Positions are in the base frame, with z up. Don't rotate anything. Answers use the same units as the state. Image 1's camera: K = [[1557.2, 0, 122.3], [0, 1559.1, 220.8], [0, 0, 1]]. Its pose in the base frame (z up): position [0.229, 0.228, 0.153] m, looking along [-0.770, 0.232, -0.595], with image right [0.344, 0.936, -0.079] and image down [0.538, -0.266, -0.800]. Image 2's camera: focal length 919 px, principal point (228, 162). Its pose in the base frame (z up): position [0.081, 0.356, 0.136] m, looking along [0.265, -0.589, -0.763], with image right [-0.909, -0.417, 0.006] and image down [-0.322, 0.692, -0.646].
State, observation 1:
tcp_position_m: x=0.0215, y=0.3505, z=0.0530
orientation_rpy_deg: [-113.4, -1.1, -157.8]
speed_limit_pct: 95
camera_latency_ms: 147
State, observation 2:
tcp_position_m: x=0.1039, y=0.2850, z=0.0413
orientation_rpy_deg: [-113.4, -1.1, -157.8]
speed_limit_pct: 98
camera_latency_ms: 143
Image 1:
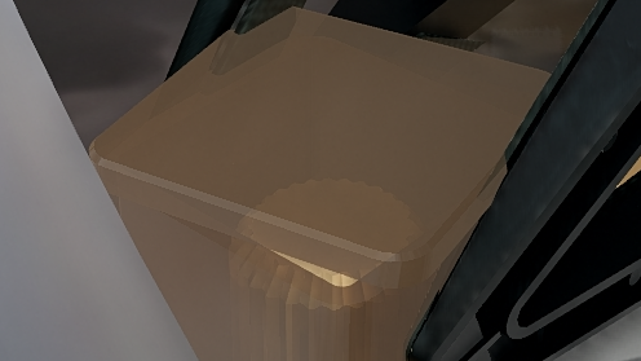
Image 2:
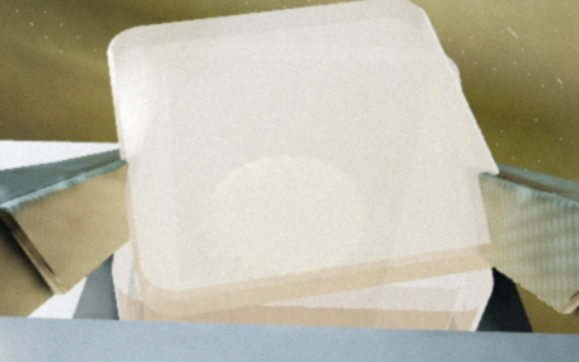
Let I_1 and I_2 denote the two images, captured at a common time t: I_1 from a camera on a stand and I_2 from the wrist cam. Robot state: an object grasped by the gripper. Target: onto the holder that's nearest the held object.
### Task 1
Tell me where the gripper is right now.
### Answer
x=0.1039, y=0.2850, z=0.0413
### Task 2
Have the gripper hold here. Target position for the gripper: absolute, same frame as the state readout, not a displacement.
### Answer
x=0.1039, y=0.2850, z=0.0413
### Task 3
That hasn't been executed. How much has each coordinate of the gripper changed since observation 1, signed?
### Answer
x=0.0824, y=-0.0655, z=-0.0117
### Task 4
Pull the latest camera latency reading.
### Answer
143 ms
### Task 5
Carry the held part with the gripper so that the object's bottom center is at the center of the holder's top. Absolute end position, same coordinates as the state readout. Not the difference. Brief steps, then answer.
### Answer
Now at x=0.1039, y=0.2850, z=0.0413
Move by x=-0.0007, y=0.0001, z=-0.0018
x: 0.1039 - 0.0007 = 0.1032
y: 0.2850 + 0.0001 = 0.2851
z: 0.0413 - 0.0018 = 0.0395
So: x=0.1032, y=0.2851, z=0.0395
